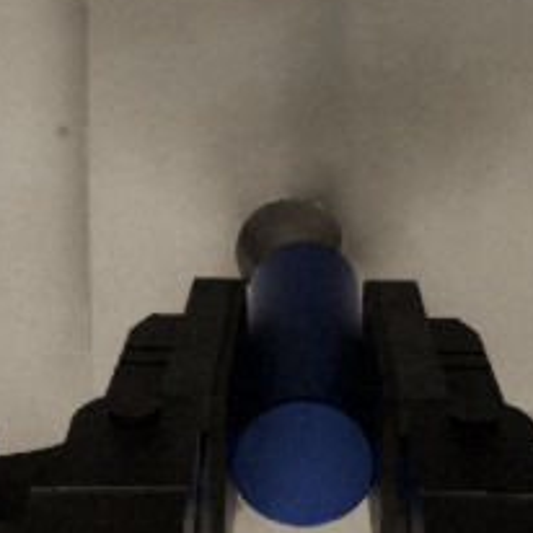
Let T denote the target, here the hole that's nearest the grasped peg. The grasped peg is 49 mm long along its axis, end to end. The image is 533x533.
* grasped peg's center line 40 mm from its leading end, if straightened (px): (303,386)
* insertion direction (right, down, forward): [0.01, -0.14, 0.99]
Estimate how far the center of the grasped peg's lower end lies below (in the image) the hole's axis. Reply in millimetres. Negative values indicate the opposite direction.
4.0
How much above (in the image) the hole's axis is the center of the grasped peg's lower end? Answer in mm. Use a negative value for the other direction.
-4.0
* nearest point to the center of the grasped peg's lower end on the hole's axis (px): (290,264)
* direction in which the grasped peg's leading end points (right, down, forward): [0.01, -0.26, 0.97]
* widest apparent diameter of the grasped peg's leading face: 109 px
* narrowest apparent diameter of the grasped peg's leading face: 101 px
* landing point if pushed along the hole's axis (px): (304,277)
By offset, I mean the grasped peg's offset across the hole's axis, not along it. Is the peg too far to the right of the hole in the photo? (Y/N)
Y
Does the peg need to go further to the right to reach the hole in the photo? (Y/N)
N
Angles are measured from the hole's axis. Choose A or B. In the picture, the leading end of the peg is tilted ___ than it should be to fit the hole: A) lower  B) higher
B
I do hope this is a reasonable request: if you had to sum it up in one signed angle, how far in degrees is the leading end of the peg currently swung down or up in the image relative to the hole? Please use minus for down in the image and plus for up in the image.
+7°
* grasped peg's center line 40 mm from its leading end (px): (303,424)
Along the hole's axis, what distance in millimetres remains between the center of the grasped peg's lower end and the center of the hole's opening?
Unclear from nearly end-on: probably 0 to 14 mm. A side view would settle it.
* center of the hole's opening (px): (291,251)
